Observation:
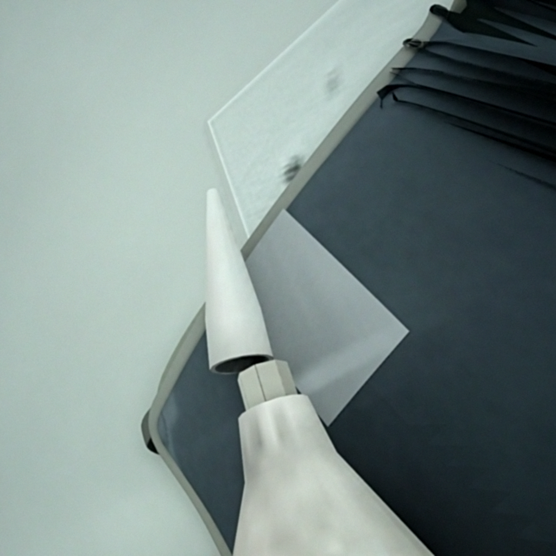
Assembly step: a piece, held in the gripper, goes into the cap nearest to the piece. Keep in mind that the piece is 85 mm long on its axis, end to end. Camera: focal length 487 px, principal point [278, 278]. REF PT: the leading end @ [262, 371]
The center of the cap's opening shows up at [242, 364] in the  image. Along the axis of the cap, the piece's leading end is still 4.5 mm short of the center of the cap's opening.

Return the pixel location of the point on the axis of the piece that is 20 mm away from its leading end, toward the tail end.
[289, 461]

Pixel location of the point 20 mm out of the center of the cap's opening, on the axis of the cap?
[256, 449]

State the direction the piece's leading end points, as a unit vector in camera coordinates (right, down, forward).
[-0.29, -0.84, 0.47]

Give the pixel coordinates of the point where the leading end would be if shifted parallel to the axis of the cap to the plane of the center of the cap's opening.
[258, 352]

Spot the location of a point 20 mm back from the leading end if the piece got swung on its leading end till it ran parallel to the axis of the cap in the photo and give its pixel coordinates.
[279, 464]

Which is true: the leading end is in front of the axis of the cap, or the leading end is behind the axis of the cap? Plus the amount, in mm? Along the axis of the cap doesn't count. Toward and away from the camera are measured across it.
8.4 mm in front

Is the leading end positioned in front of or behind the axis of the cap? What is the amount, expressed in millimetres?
8.4 mm in front

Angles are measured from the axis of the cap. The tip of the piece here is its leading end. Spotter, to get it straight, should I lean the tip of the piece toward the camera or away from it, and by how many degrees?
Toward the camera, 4.9°

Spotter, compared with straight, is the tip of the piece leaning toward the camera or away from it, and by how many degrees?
Away from the camera, 4.9°

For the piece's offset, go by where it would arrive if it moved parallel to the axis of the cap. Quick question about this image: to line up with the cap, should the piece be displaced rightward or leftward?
It should be displaced leftward.

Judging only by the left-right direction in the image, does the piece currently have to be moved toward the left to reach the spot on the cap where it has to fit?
Yes

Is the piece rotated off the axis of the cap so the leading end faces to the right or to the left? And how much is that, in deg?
5.9° left
